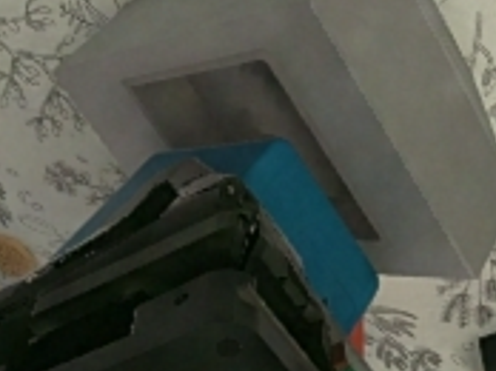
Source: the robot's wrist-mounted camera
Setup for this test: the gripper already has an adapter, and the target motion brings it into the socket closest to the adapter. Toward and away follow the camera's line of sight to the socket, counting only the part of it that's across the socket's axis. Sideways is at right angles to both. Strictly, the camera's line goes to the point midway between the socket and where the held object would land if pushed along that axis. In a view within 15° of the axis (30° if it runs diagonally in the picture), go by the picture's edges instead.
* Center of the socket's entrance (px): (249, 161)
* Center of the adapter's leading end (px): (268, 212)
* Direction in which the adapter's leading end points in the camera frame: [0.53, -0.53, 0.67]
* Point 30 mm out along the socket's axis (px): (187, 234)
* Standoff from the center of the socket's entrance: 1.4 mm
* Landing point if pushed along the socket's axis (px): (271, 209)
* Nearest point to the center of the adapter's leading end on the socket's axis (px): (246, 165)
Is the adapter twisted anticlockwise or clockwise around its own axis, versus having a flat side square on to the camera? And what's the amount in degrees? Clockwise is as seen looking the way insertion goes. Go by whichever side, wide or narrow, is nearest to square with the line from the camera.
Clockwise, 31°
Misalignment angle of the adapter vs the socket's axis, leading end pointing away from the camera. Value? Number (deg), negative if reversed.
1
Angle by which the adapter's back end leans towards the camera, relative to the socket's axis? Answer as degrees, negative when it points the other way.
1
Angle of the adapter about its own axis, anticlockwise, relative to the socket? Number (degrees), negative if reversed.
1
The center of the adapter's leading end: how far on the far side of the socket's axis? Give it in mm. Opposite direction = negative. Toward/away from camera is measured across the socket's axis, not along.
14.3
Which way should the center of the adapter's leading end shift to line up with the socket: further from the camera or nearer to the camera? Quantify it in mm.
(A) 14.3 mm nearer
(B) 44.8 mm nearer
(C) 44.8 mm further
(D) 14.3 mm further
A
